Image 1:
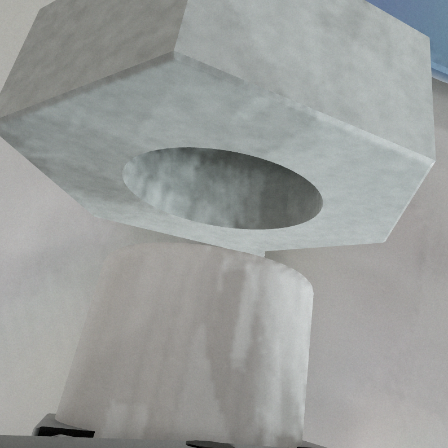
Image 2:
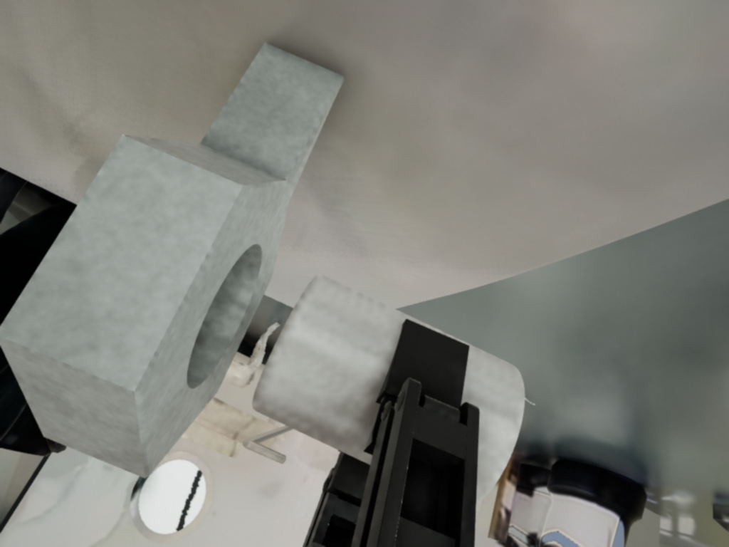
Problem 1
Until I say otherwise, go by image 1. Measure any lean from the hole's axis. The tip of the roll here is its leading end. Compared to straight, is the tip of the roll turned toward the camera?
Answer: No

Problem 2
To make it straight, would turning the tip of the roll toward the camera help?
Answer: Yes
